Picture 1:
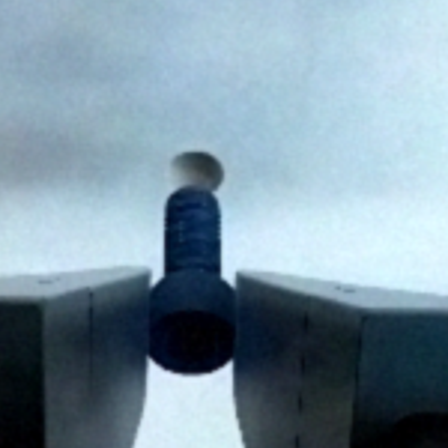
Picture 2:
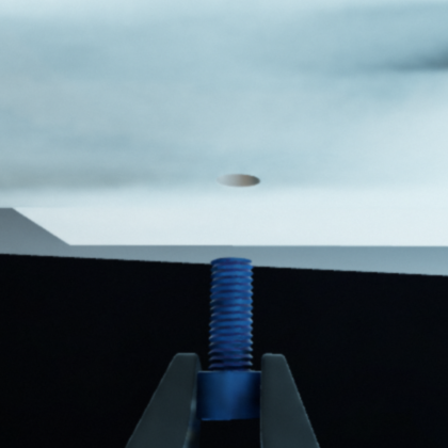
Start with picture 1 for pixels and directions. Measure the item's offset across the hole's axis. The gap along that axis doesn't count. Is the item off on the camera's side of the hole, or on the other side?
the camera's side
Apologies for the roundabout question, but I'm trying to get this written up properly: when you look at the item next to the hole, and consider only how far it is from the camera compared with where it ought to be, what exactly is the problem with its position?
It's too close to the camera
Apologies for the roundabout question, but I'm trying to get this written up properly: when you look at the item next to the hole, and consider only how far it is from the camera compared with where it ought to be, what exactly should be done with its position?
Move it farther from the camera
